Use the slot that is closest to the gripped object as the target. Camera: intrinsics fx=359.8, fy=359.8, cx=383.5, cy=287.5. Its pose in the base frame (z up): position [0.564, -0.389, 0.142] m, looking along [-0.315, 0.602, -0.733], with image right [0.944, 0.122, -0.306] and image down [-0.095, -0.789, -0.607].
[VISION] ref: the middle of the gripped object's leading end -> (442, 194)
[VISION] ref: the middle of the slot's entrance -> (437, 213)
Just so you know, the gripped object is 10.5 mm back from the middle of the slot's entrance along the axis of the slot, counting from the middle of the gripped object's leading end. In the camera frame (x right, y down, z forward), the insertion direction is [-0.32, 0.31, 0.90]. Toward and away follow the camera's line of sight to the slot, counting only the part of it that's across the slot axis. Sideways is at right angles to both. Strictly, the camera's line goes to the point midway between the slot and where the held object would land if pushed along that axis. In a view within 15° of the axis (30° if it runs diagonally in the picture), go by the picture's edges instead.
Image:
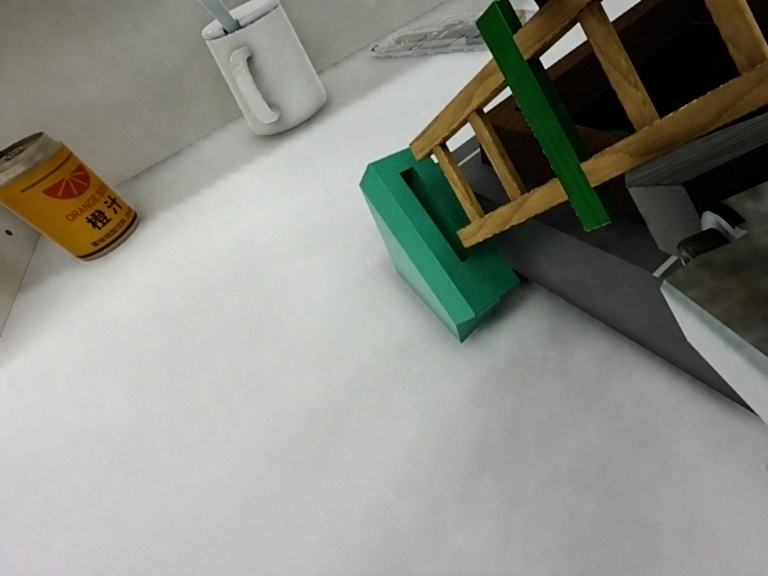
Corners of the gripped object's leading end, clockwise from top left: (407, 145), (420, 141), (476, 241), (464, 248)
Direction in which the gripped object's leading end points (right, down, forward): [-0.48, 0.23, 0.84]
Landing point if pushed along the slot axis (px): (430, 208)
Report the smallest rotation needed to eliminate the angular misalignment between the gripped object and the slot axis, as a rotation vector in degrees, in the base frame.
[-2, -11, -2]
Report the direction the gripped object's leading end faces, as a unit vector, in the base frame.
[-0.75, 0.27, -0.61]
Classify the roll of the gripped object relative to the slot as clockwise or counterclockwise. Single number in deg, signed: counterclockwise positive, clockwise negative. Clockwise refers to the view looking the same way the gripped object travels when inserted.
0
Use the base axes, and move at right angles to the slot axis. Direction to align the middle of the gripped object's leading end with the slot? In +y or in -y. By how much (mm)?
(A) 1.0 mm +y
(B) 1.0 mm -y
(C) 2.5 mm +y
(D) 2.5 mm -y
B
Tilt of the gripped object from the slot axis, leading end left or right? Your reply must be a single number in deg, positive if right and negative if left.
-10
